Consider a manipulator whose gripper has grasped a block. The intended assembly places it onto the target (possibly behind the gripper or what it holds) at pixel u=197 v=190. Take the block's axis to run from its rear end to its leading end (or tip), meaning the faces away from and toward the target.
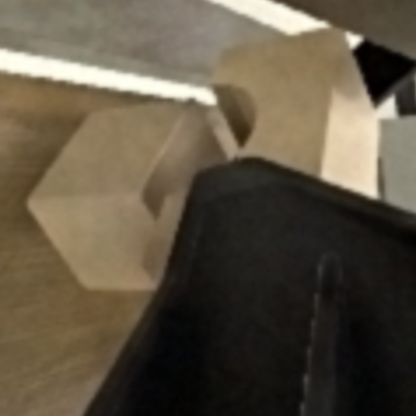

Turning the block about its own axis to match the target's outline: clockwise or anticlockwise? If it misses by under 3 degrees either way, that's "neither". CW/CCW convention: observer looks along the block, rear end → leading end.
neither
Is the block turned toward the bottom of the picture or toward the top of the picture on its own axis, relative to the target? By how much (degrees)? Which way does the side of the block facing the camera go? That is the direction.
1 degree down
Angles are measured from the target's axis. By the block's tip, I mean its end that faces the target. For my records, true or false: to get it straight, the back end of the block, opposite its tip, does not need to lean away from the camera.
True
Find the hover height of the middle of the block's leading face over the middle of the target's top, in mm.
4.5
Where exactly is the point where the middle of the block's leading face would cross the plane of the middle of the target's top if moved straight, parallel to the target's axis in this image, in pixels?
(197, 191)
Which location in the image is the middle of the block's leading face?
(216, 189)
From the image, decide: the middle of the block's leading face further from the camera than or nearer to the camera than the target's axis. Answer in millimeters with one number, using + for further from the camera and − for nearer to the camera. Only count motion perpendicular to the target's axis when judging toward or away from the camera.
-0.1
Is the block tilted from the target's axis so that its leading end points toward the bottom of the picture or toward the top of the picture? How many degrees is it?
3 degrees down
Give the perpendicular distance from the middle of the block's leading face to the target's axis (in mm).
0.1
